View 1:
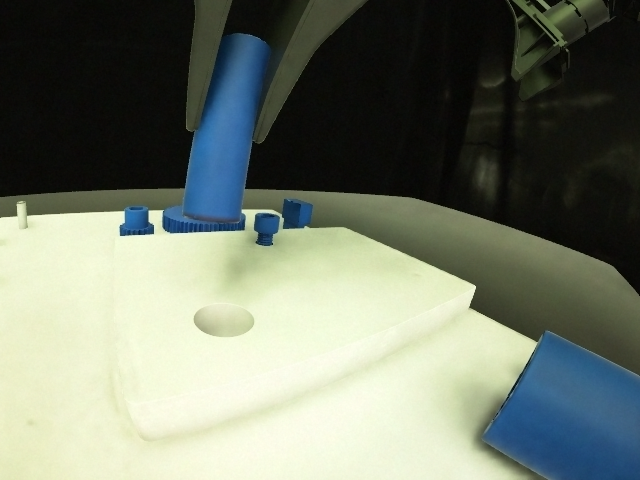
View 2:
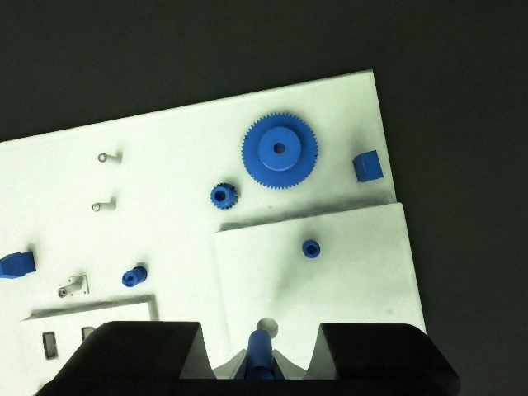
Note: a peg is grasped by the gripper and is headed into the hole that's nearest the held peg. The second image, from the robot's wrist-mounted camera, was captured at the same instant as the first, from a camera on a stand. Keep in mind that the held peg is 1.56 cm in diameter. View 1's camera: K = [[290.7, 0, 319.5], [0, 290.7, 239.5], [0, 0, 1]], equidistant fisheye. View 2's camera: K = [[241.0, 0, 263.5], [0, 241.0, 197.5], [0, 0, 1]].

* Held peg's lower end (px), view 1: [210, 219]
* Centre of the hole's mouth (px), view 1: [224, 318]
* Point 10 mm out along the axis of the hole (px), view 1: [224, 287]
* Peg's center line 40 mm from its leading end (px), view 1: [236, 74]
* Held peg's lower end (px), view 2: [259, 341]
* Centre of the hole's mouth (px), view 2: [267, 328]
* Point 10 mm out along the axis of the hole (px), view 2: [266, 335]
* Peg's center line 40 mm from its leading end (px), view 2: [259, 374]
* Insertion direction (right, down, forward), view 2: [0.06, 0.02, 1.00]
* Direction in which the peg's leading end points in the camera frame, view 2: [-0.01, 0.17, 0.99]
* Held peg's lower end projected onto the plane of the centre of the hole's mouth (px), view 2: [262, 321]
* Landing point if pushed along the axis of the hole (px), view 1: [208, 309]

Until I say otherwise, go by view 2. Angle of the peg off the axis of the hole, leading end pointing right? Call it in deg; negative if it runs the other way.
-3

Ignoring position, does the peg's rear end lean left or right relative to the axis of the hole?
Right

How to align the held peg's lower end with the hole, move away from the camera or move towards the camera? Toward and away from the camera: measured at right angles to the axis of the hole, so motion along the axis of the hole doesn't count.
Away

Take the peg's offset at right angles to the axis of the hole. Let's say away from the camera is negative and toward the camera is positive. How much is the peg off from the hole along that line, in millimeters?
+4.9 mm

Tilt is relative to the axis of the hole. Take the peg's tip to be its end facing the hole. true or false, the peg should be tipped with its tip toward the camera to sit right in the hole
true

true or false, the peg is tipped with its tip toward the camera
false
